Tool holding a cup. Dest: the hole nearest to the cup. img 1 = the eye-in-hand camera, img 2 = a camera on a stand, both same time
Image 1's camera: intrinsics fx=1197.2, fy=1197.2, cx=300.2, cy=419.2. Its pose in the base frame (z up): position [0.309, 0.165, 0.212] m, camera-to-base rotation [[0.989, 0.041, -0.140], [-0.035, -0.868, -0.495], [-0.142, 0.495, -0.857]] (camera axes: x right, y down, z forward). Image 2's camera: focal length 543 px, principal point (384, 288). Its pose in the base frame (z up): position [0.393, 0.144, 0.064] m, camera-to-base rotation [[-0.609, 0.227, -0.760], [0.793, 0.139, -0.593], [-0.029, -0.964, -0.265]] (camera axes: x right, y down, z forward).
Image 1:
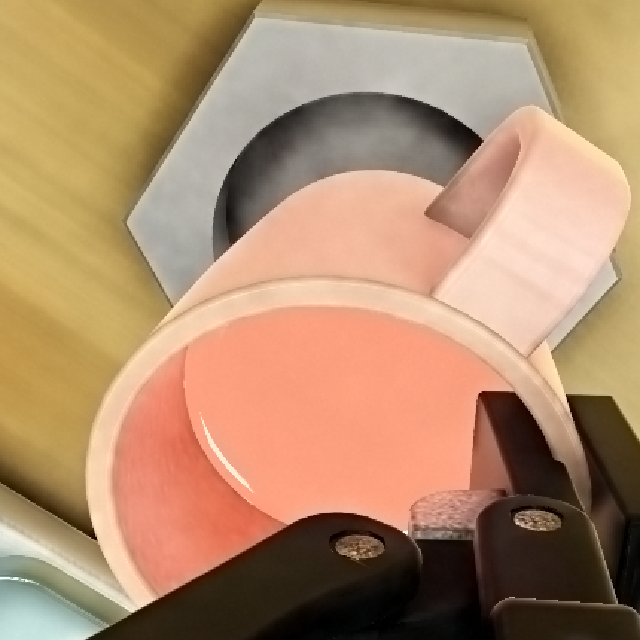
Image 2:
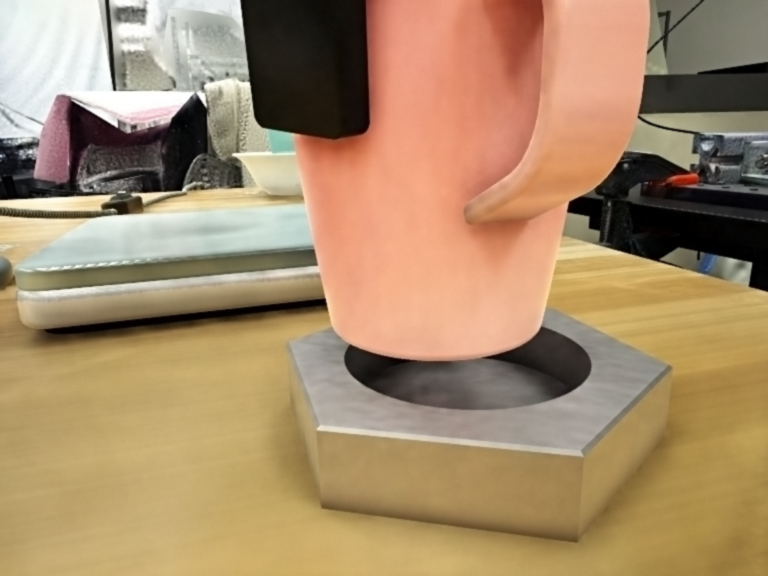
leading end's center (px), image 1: (376, 300)
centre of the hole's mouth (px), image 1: (367, 250)
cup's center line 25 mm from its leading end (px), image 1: (362, 365)
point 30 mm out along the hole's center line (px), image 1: (348, 323)
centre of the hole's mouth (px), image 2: (463, 352)
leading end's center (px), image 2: (434, 323)
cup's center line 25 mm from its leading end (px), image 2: (434, 215)
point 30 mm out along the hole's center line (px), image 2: (465, 222)
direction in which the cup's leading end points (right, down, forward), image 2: [0.03, 0.96, 0.27]
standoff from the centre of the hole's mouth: 6.5 mm
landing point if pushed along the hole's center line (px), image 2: (434, 349)
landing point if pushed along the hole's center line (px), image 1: (379, 285)
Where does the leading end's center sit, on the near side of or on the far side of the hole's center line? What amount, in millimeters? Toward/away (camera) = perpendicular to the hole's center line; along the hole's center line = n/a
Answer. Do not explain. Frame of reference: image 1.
far side, 5.9 mm
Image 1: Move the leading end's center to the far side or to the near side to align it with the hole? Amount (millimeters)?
near side, 5.9 mm
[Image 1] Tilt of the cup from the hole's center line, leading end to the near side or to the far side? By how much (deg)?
0°
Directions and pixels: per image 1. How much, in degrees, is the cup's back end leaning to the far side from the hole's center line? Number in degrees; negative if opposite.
0
